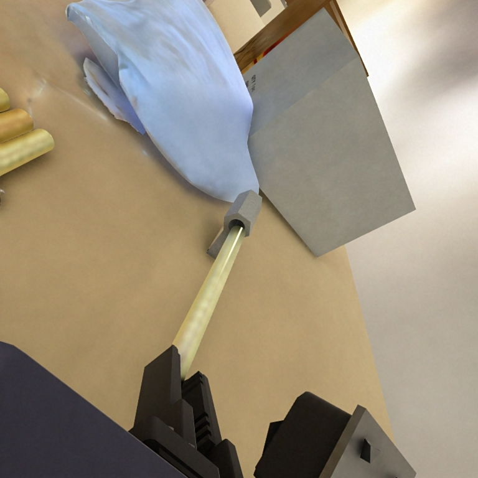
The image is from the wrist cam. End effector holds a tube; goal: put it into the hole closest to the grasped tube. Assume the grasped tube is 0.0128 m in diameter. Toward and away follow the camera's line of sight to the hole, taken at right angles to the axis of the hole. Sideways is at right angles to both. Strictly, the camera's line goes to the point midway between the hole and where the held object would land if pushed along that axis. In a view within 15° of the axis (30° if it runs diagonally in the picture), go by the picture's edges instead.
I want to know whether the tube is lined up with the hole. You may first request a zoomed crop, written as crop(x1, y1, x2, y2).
crop(190, 190, 290, 290)
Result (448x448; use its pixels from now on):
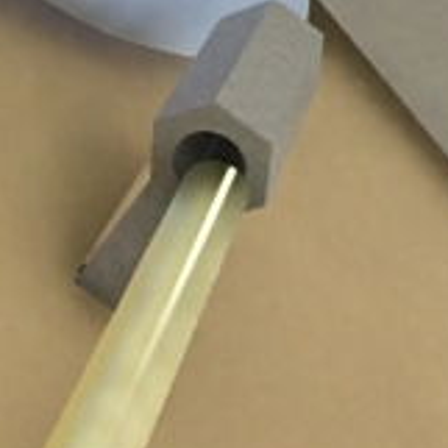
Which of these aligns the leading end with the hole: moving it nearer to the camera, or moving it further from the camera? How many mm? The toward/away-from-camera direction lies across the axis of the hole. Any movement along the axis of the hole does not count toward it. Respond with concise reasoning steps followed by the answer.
Leading end at (215, 191), hole at (209, 165)
Gap along the axis ≈ 0.6 mm
Pushed straight in, it lands at (216, 189)
Its miss has a component of 18.0 px further from the camera
Scale that way ≈ 4.51 px/mm
Offset = 18.0 / 4.51 = 4.0 mm
Answer: Nearer, 4.0 mm
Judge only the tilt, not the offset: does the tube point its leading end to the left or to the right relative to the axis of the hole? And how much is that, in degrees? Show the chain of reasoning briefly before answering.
Leading end at (215, 191)
50 mm back along its center line: (145, 340)
If it were straight, that would be at (138, 341)
The difference has a component of 6.0 px to the right
At about 6.33 px/mm, that's 6.0 / 6.33 = 0.9 mm
Its tail end leans asin(0.9 / 50) = 1° that way, so its leading end points to the left
Answer: Left, 1°
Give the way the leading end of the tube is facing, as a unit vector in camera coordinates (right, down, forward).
[0.22, -0.49, 0.85]
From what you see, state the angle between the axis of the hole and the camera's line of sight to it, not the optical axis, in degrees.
32°
